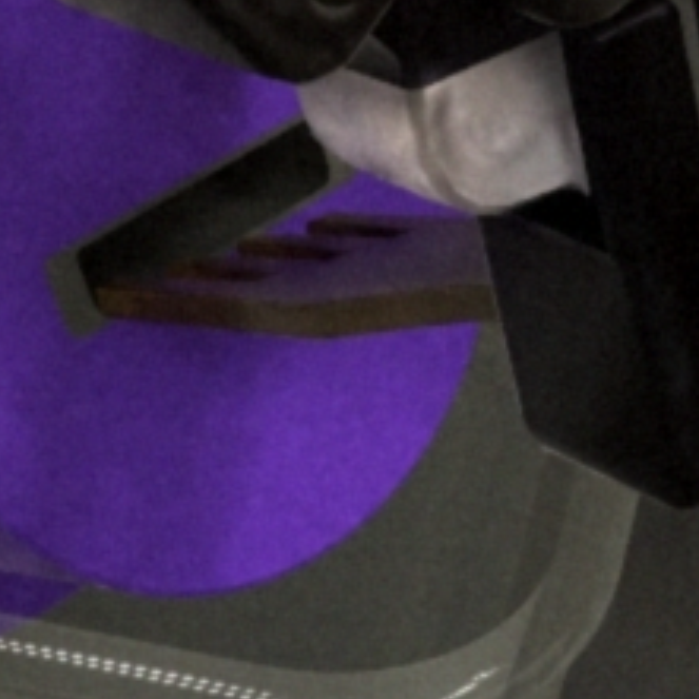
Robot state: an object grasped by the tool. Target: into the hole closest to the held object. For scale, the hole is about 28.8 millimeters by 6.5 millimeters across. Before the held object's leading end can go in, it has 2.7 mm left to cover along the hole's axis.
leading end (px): (218, 264)
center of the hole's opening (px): (207, 216)
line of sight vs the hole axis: 37 degrees
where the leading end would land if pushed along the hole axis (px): (200, 263)

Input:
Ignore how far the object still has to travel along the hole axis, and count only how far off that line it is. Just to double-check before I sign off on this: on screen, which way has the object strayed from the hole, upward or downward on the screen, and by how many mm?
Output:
Downward, 4.2 mm

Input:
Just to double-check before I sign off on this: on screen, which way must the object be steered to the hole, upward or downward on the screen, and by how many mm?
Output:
Upward, 4.2 mm

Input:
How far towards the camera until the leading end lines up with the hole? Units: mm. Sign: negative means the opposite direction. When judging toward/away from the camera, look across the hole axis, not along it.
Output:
-0.5

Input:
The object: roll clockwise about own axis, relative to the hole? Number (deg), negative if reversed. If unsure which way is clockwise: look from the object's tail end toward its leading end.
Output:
10

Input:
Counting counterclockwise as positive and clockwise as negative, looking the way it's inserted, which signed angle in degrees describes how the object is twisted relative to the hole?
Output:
-10°

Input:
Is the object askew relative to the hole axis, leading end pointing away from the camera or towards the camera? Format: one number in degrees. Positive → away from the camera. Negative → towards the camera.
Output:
11
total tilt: 11 degrees
